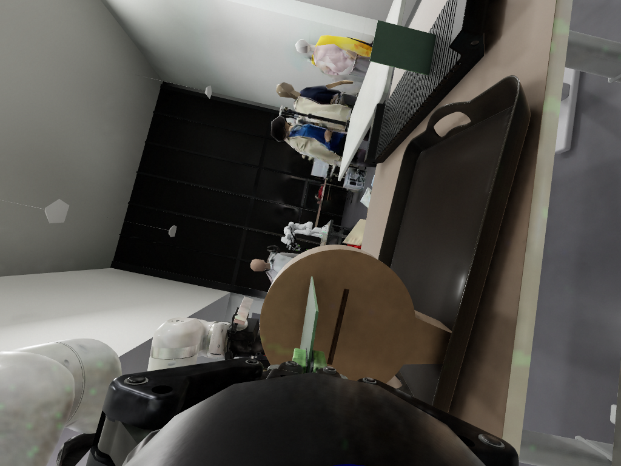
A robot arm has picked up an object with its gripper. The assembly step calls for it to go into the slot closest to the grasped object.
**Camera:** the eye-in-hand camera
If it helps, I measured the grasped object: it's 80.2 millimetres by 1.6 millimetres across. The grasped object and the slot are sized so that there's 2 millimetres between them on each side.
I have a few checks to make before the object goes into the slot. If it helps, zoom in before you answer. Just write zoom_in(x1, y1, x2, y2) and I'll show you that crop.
zoom_in(210, 240, 370, 400)
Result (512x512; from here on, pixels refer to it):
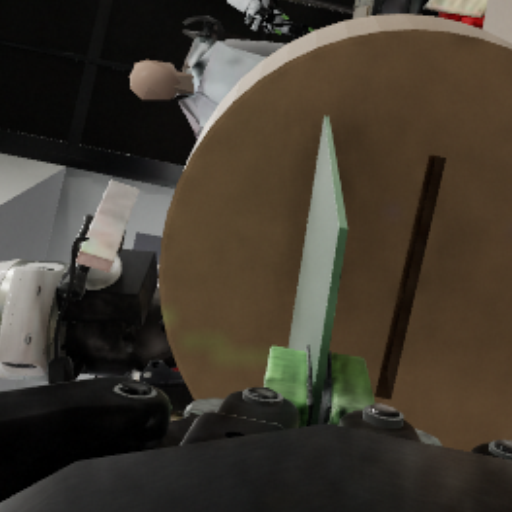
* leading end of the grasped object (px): (306, 243)
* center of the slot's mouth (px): (410, 278)
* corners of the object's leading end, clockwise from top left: (324, 115), (329, 116), (289, 371), (284, 370)
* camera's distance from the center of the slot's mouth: 29.5 cm
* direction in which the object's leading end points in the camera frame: [-0.02, 0.01, 1.00]
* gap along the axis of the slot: 12.2 mm
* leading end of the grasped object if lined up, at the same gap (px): (414, 296)
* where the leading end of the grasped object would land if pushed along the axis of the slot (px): (307, 228)
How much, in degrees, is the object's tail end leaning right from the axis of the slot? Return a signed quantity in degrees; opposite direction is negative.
1
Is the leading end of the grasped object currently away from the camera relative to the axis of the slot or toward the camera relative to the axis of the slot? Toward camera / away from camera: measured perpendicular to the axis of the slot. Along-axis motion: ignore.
toward
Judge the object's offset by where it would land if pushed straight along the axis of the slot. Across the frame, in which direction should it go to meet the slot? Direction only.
right
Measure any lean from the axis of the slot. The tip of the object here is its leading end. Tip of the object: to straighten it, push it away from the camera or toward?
Toward
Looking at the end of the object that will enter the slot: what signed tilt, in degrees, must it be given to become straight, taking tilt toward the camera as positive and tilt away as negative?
6°
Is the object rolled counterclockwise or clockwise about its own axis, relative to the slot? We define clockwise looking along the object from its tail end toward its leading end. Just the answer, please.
counterclockwise
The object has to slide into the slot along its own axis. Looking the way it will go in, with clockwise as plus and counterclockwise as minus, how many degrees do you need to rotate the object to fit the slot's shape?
+3°
